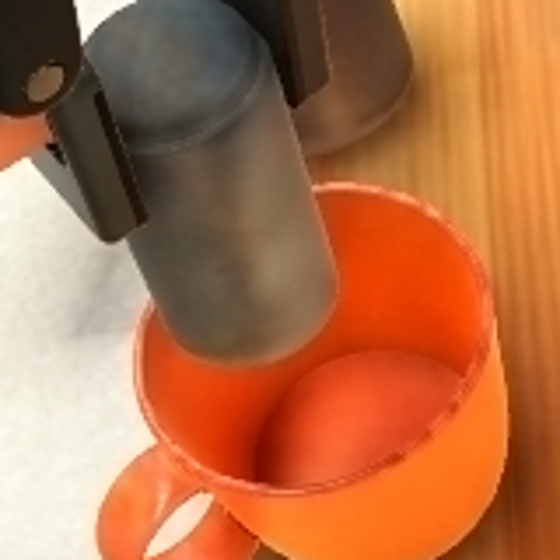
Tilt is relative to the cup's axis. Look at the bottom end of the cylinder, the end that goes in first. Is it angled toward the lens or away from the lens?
away
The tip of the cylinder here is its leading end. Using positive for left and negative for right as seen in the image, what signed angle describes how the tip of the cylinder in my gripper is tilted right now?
5°
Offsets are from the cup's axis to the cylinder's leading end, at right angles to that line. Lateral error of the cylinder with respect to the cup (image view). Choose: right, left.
Left
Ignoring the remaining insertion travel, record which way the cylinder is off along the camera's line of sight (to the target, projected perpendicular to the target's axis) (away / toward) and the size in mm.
Away, 3.6 mm
